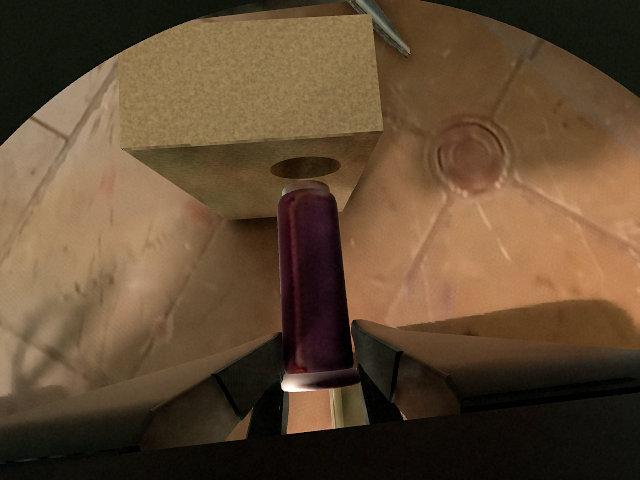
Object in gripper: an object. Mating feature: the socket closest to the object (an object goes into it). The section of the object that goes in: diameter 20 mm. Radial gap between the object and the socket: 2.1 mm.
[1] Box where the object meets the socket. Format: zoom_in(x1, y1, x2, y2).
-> zoom_in(160, 100, 500, 440)
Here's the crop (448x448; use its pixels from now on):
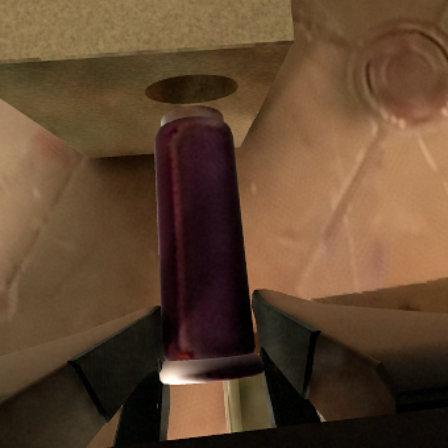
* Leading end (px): (192, 119)
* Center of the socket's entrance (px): (191, 90)
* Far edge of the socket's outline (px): (192, 103)
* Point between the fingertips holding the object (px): (210, 321)
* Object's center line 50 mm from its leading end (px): (207, 321)
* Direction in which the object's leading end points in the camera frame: [-0.08, -0.95, 0.31]
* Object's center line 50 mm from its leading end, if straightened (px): (208, 317)
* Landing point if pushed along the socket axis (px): (190, 90)
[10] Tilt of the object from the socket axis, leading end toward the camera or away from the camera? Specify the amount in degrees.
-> Away, 12°
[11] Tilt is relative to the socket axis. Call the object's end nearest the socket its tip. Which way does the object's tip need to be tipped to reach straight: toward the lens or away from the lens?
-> Toward the lens, by 12°.
